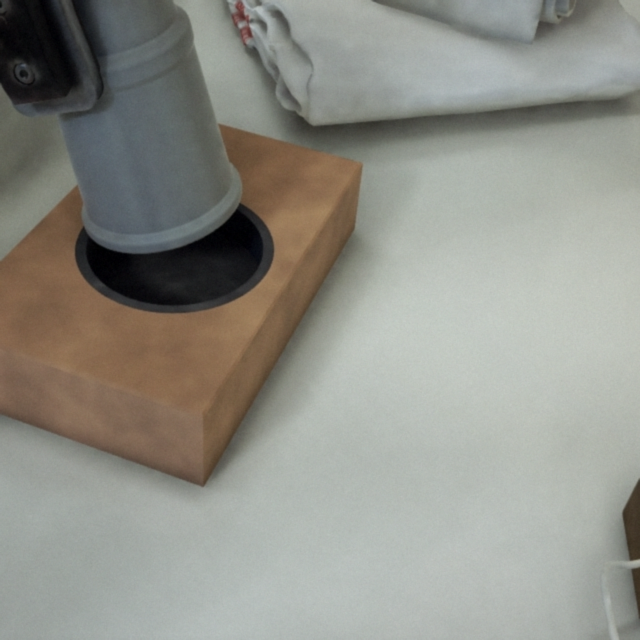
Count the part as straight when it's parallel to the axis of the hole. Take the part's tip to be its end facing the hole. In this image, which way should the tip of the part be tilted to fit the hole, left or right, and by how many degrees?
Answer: Left, 13 degrees
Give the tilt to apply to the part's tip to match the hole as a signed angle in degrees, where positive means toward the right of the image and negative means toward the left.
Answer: -13°
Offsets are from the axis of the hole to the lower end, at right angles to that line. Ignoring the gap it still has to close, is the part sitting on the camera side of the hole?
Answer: No
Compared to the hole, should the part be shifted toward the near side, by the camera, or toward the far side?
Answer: Toward the near side, 10.8 mm.
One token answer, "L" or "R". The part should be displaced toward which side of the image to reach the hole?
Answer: R
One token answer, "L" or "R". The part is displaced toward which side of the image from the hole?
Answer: L
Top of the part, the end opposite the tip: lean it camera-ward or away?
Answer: Camera-ward
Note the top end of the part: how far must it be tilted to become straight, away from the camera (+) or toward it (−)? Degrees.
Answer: -3°
